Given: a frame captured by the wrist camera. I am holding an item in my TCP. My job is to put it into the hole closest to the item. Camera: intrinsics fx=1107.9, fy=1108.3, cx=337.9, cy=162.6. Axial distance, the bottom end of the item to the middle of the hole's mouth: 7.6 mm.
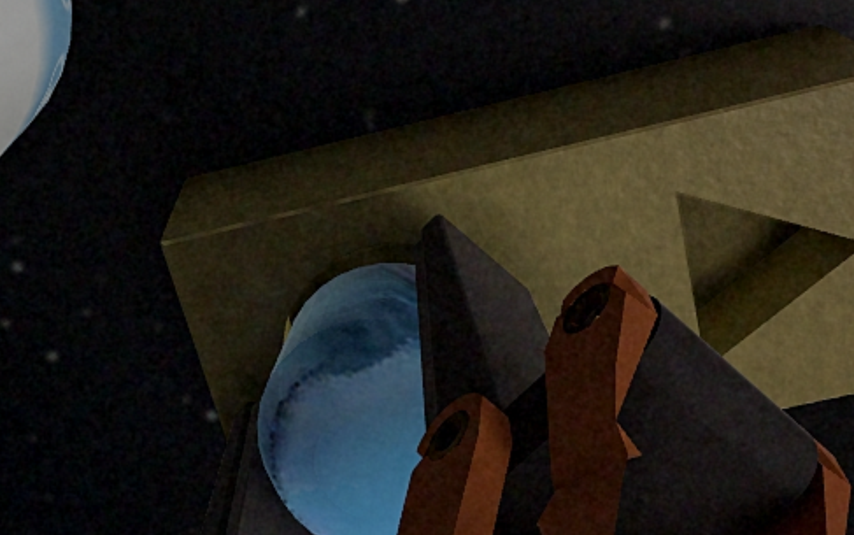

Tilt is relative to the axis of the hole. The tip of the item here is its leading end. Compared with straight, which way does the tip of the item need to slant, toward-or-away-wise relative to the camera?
Toward the camera
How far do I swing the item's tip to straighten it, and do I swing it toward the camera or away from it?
6°, toward the camera
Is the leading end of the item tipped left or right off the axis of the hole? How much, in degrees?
right, 7°
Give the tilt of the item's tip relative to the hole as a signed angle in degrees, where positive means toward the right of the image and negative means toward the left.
+7°
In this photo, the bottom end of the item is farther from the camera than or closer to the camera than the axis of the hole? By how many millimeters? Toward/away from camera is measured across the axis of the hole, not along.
closer, 0.1 mm
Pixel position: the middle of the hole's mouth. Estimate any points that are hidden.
(397, 348)
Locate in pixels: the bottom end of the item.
(395, 369)
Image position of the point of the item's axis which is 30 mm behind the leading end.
(378, 456)
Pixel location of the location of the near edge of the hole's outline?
(388, 243)
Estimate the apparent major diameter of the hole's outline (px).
228 px
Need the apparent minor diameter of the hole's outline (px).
201 px
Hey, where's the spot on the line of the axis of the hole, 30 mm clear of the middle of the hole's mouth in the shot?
(405, 444)
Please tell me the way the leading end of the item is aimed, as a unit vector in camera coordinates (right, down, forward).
[0.13, -0.24, 0.96]
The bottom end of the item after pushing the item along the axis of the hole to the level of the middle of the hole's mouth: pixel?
(393, 348)
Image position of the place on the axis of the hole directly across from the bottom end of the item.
(399, 370)
